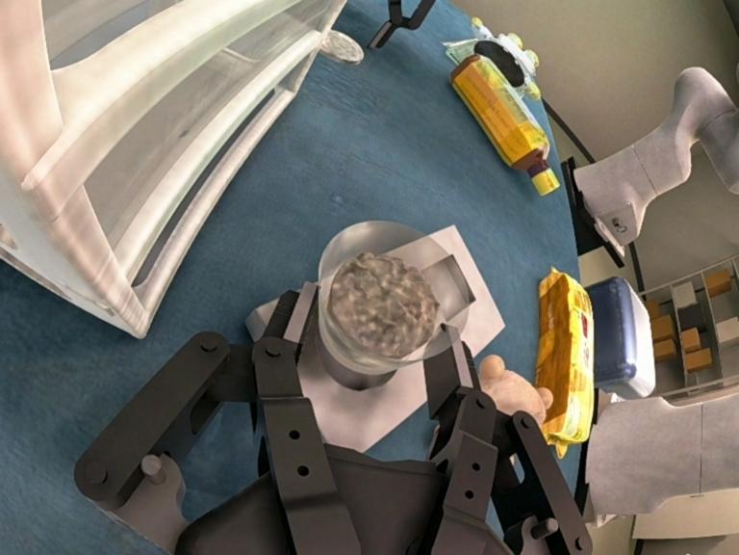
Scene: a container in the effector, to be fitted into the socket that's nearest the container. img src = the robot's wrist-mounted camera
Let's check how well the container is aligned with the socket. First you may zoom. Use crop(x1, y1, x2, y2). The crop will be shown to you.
crop(250, 230, 460, 440)
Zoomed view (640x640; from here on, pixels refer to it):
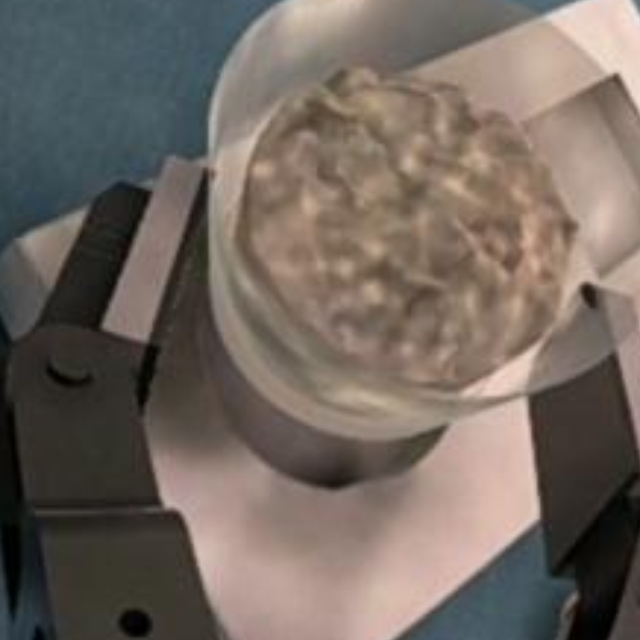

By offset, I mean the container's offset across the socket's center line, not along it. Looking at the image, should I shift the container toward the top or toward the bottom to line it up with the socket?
Shift it toward the bottom of the image.

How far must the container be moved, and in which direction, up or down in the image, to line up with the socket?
5.3 mm down

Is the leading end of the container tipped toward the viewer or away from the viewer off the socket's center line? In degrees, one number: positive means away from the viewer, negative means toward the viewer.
8.4

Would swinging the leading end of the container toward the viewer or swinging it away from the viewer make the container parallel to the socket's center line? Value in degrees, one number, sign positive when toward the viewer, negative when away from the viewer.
8.4

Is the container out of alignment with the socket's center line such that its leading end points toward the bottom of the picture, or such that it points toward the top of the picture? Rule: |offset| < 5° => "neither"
Down

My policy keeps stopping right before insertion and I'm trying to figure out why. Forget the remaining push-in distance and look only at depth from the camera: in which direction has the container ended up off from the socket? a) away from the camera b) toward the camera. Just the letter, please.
b

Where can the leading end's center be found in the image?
(361, 293)

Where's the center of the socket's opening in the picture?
(341, 336)

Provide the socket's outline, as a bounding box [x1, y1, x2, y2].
[197, 189, 466, 489]

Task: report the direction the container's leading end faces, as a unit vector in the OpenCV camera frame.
[-0.28, 0.52, 0.80]

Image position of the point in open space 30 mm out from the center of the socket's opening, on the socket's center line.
(445, 301)

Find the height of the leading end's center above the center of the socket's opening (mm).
12.9

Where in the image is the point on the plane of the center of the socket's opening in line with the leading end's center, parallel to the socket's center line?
(321, 308)

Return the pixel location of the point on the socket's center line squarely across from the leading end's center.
(382, 322)

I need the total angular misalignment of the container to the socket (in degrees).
17.5
